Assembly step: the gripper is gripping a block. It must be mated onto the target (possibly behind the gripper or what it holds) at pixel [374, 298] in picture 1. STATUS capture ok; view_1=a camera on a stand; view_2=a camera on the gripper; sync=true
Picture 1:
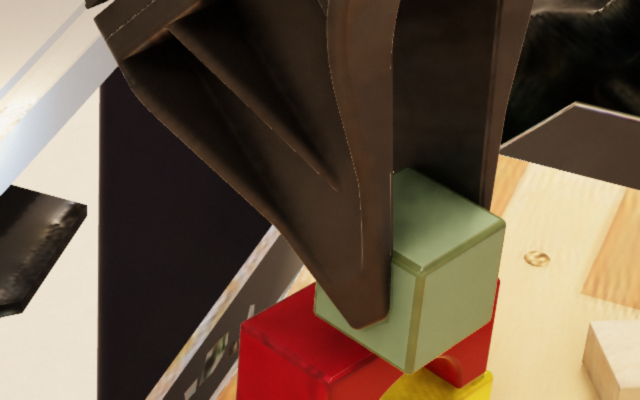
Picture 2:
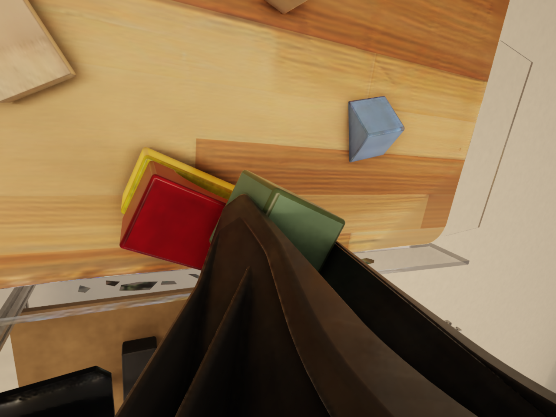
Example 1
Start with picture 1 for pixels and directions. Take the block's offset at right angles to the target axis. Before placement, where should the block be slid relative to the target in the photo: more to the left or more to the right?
It should be slid more to the left.
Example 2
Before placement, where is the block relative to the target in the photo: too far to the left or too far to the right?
It's too far to the right.
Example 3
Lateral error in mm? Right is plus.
6.9 mm
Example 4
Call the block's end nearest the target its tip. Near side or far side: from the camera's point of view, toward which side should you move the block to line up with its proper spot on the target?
Far side
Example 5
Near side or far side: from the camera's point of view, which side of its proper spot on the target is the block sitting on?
Near side
